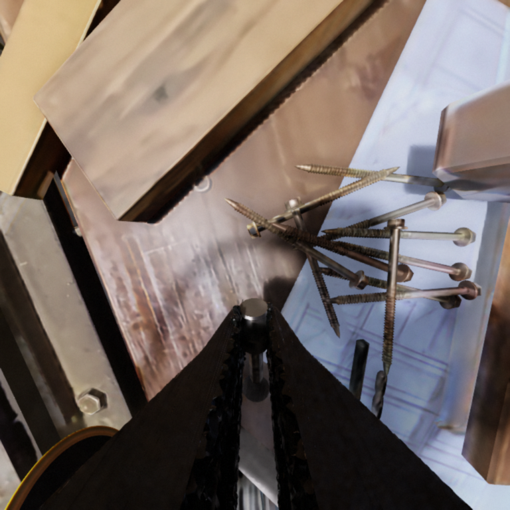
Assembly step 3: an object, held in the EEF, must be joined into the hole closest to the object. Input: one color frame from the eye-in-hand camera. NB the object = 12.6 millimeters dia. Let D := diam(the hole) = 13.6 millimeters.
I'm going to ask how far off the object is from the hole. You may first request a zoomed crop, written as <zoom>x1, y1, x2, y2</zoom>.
<zoom>200, 320, 310, 430</zoom>
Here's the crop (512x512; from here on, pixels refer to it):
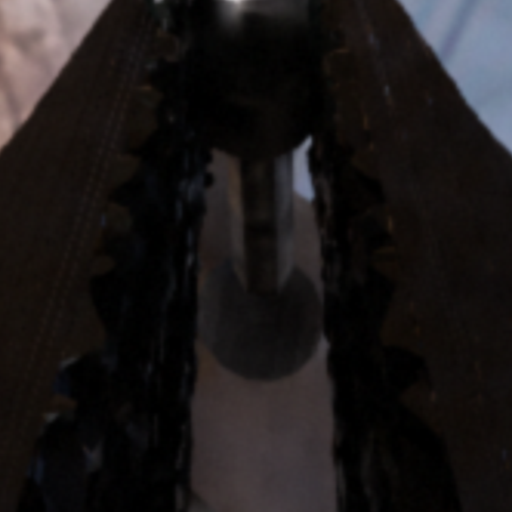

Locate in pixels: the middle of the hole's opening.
[260, 312]

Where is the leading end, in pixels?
[264, 272]

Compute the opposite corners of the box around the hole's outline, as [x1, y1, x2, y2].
[196, 251, 323, 381]

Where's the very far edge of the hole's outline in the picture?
[270, 252]

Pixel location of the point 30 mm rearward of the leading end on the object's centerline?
[256, 77]

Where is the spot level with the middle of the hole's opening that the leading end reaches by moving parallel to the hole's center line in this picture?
[262, 282]

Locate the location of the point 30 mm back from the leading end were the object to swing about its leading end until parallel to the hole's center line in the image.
[297, 81]

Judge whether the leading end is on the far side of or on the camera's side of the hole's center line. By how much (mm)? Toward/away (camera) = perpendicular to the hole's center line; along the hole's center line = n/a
Far side, 3.3 mm

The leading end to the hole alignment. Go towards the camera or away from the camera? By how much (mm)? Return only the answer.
Towards, 3.3 mm

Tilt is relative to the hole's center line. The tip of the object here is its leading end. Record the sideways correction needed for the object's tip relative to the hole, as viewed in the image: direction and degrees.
Left, 7°

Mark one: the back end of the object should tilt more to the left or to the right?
right
